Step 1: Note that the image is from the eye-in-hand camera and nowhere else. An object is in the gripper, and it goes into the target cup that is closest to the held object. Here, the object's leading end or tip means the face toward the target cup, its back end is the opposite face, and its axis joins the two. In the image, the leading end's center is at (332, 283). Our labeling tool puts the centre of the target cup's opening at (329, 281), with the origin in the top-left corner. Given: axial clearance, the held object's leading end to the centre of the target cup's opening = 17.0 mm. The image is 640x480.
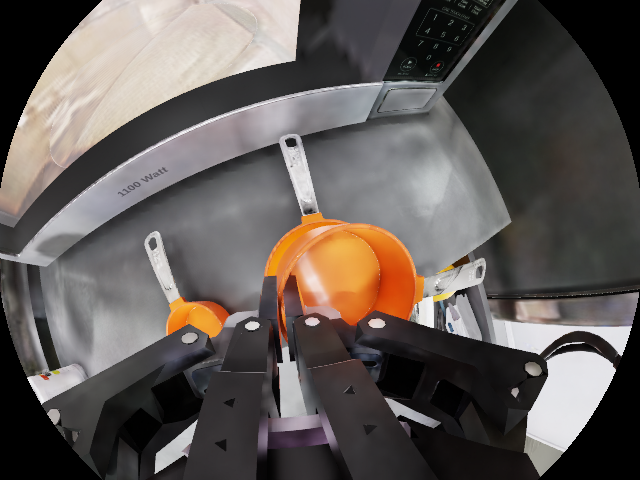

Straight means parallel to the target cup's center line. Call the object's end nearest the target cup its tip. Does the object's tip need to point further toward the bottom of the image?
Yes

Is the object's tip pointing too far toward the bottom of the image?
No

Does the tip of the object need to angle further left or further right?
Further right
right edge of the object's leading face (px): (381, 280)
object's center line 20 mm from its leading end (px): (345, 294)
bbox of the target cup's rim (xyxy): [267, 222, 385, 341]
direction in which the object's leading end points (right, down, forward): [-0.28, -0.09, 0.96]
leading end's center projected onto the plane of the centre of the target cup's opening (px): (327, 283)
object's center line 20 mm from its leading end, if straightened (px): (339, 284)
